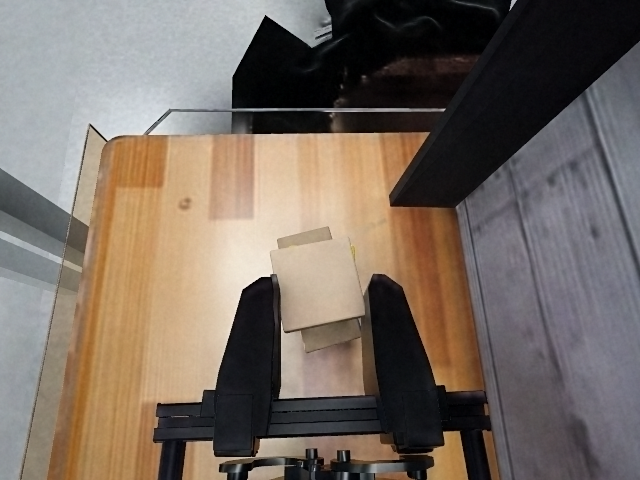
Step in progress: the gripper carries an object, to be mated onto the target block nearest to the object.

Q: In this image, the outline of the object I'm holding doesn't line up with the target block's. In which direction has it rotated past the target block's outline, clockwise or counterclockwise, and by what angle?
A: Counterclockwise, 11°.

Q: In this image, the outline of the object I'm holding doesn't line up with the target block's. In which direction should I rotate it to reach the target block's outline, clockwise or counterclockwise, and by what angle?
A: Clockwise, 11°.

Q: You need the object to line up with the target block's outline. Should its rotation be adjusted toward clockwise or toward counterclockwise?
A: It should be adjusted toward clockwise.

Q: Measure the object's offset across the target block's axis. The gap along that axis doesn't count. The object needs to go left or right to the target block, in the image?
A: Right

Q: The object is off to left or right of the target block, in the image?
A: Left

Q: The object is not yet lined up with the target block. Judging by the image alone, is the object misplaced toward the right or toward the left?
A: Toward the left

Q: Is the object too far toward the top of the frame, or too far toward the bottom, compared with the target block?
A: Too far toward the bottom

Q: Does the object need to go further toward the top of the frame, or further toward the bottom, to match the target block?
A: Further toward the top

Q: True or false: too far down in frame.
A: True

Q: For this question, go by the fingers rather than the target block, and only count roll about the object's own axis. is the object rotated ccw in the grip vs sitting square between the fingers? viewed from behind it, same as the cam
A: yes
